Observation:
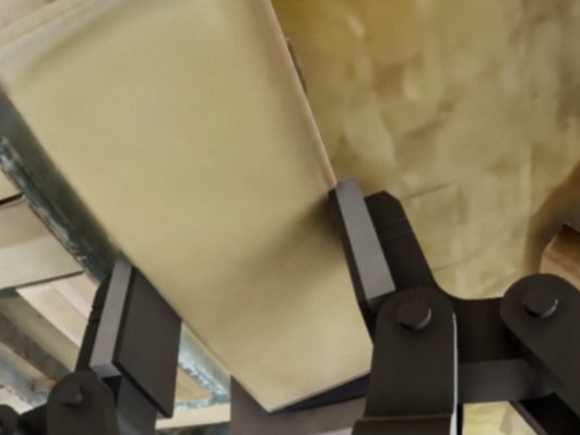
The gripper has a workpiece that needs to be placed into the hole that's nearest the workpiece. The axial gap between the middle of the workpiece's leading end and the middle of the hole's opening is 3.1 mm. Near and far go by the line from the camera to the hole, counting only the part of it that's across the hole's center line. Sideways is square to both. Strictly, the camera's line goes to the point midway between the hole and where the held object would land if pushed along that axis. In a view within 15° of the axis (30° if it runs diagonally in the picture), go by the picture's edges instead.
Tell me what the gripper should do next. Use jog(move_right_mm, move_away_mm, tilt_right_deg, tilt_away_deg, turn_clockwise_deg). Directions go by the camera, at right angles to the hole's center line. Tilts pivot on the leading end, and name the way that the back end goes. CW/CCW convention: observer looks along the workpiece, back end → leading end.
jog(-0.3, -2.5, -1, 1, 12)
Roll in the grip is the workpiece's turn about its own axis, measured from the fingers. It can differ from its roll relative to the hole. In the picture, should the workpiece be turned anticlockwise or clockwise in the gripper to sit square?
clockwise
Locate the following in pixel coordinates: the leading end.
(326, 375)
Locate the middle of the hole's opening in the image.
(331, 384)
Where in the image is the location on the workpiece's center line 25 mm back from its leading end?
(307, 344)
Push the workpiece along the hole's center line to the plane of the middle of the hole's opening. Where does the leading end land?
(329, 378)
